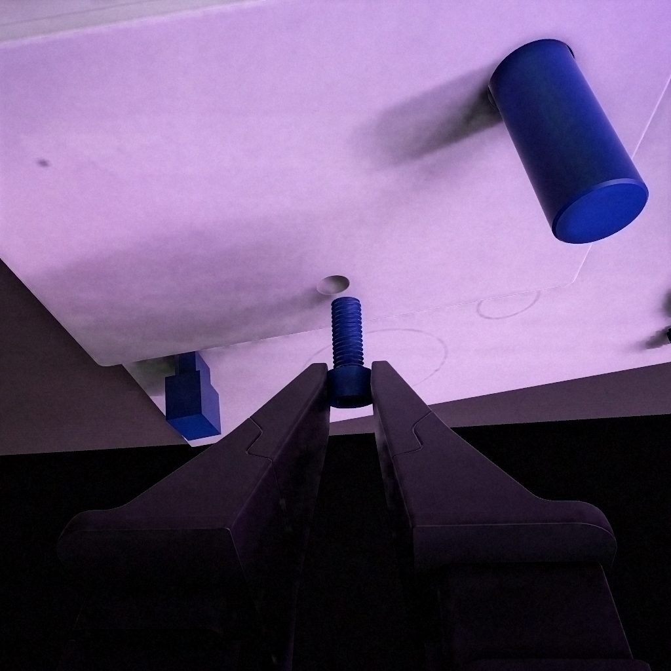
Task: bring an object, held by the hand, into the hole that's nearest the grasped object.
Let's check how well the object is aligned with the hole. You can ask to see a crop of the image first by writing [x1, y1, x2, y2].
[280, 230, 460, 410]
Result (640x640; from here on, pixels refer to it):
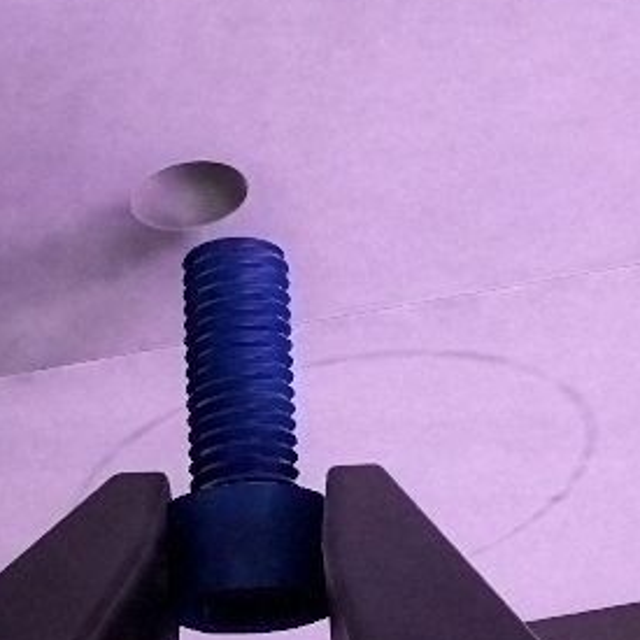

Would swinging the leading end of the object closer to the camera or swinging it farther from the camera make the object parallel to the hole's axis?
farther

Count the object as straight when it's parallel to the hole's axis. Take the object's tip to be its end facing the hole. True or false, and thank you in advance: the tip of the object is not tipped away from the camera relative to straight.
True

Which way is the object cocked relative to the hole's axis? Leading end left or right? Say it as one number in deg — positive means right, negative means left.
+7.4

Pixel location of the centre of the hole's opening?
x=189, y=197

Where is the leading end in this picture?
x=235, y=259

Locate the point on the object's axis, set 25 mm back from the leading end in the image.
x=252, y=571

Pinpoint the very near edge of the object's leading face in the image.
x=230, y=236

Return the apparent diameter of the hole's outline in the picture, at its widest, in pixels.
115 px

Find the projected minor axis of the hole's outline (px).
65 px

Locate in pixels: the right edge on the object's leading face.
x=288, y=255

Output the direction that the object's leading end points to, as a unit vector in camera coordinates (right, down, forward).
[-0.04, -0.93, 0.37]

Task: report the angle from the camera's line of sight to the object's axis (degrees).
65.2°

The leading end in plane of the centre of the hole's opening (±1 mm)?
no

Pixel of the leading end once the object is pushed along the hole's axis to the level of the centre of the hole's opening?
x=221, y=191
